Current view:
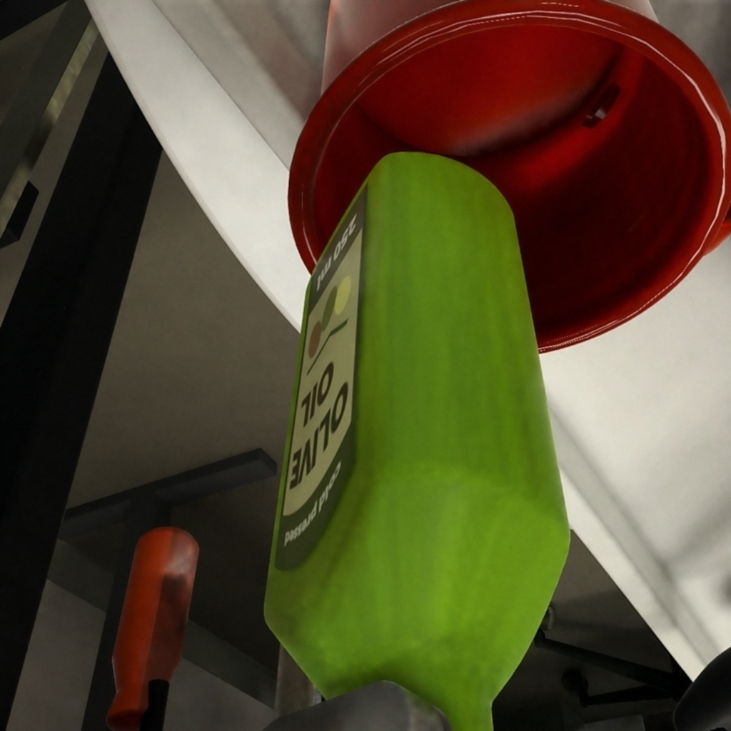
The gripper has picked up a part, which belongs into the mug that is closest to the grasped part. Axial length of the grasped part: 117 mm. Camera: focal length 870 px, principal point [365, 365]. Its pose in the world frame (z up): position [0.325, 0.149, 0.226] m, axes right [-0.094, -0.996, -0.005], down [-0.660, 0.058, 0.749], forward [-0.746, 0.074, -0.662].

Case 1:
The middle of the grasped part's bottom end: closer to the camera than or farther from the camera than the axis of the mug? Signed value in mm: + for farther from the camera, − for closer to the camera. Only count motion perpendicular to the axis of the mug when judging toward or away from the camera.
-4.8
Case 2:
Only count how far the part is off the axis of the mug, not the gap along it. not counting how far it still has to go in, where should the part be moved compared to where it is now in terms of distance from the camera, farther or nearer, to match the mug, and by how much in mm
farther, 4.8 mm
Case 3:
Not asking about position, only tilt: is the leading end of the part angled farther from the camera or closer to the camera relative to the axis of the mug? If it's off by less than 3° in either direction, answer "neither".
Farther
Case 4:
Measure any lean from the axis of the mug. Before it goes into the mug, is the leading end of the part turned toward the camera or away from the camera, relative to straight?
away
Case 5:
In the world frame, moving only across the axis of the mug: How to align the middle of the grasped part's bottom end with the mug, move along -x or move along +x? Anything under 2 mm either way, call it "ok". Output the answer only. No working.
-x
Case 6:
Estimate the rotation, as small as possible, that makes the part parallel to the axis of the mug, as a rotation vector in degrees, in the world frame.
[1, -8, 0]
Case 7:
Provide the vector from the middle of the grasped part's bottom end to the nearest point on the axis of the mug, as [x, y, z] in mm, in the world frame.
[-3.6, -20.7, 0.0]
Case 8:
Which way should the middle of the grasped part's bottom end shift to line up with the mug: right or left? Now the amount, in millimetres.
20.5 mm right
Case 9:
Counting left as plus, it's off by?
20.5 mm
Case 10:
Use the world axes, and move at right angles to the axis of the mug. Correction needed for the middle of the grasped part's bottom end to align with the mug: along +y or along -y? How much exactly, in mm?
20.7 mm -y
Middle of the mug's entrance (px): [504, 215]
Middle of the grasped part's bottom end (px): [405, 250]
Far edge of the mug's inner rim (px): [510, 348]
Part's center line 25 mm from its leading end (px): [406, 330]
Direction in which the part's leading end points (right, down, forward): [0.03, -0.66, 0.75]
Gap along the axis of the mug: 13.1 mm
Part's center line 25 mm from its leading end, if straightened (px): [408, 344]
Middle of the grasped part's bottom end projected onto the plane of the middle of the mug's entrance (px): [403, 208]
